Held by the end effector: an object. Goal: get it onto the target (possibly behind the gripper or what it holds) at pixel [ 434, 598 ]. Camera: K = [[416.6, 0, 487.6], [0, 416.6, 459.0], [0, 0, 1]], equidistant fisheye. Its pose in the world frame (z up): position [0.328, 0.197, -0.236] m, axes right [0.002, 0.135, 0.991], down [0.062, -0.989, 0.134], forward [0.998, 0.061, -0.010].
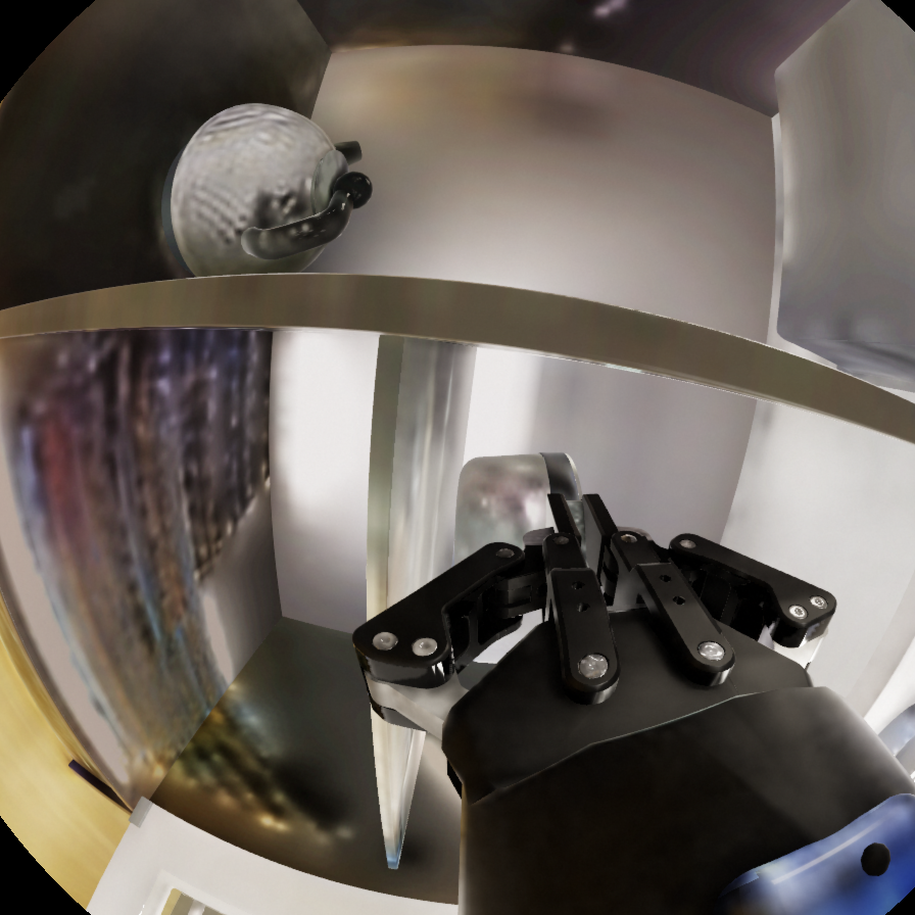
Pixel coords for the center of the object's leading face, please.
(461, 559)
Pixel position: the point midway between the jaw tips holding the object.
(570, 516)
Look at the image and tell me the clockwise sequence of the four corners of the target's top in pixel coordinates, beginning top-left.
(403, 333), (477, 346), (443, 651), (397, 870)
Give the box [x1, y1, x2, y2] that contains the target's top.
[397, 333, 477, 870]
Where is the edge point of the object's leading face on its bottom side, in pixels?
(461, 650)
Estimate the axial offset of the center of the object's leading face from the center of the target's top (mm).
13.5 mm
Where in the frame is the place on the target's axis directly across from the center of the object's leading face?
(456, 601)
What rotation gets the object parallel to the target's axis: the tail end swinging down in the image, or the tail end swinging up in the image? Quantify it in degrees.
down, 8°
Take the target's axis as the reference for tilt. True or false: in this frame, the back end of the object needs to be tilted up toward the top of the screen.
False
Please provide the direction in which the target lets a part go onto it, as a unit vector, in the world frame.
[0.00, 0.00, -1.00]
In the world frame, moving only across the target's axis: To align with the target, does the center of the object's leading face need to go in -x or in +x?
+x
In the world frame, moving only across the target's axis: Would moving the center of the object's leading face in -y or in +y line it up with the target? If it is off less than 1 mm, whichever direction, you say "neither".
-y
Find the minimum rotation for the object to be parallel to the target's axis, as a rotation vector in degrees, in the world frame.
[8, 0, 0]
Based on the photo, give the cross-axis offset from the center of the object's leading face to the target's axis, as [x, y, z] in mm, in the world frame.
[6.9, -27.8, 0.0]
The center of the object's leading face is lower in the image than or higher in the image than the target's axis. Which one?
higher
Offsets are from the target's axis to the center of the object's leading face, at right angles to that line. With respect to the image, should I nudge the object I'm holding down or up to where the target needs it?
down
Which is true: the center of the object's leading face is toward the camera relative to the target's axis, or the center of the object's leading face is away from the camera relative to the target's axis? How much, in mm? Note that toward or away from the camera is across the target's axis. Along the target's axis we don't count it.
Hard to tell from this view: somewhere between 22.0 mm toward and 3.0 mm away. I'd look again from closer, or from another side.
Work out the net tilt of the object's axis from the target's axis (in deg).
8°
